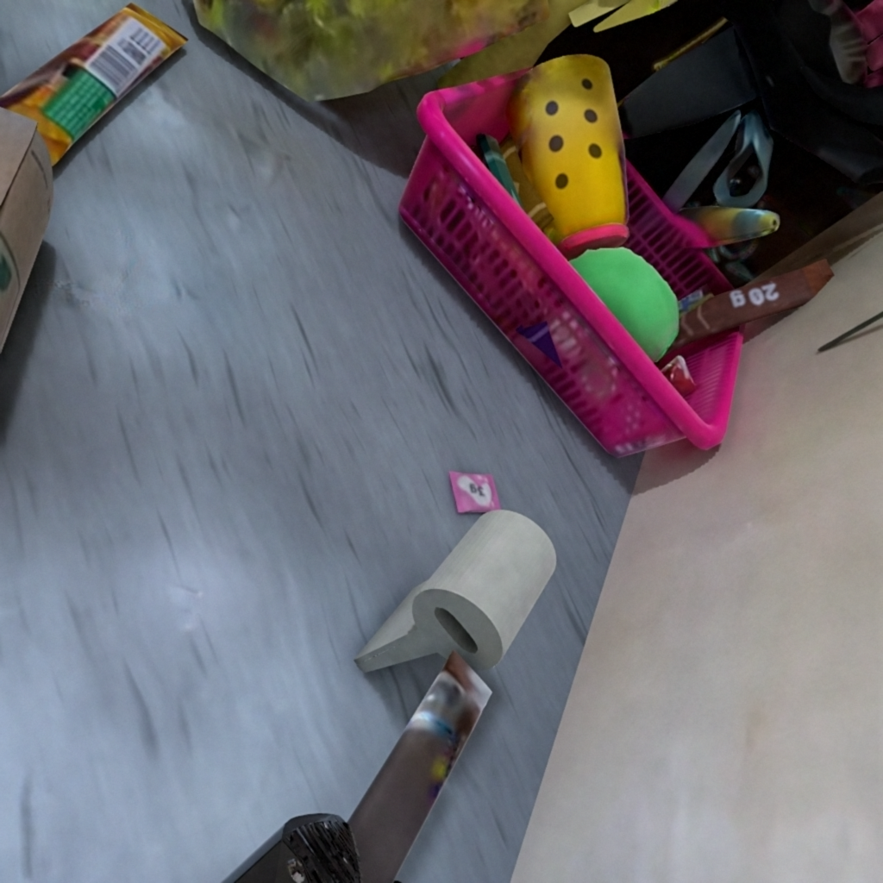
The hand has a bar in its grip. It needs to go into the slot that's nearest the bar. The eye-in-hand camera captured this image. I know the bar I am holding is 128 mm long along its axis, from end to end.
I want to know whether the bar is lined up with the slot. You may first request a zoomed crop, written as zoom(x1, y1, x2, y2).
zoom(260, 483, 660, 883)
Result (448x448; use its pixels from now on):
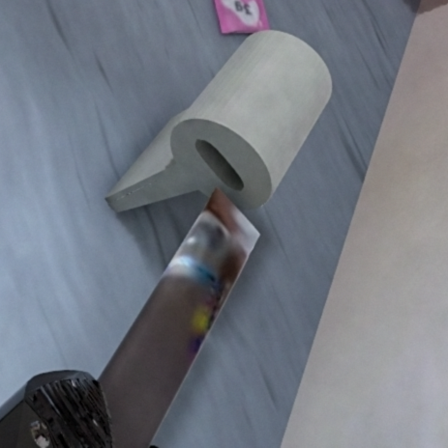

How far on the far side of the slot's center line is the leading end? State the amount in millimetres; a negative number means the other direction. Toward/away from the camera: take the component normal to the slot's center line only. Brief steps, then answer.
Leading end at (238, 210), slot at (219, 165)
Gap along the axis ≈ 3.2 mm
Pushed straight in, it lands at (243, 203)
Its miss has a component of 16.4 px further from the camera
Scale that way ≈ 1.75 px/mm
Offset = 16.4 / 1.75 = 9.4 mm
Final answer: 9.4

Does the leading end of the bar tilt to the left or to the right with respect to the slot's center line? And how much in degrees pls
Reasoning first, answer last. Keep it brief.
Leading end at (238, 210)
50 mm back along its center line: (161, 345)
If it were straight, that would be at (155, 341)
The difference has a component of 6.5 px to the right
At about 3.72 px/mm, that's 6.5 / 3.72 = 1.7 mm
Its rear end leans asin(1.7 / 50) = 2° that way, so its leading end points to the left
Final answer: 2° left
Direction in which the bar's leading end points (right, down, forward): [0.47, -0.48, 0.74]
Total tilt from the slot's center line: 2°
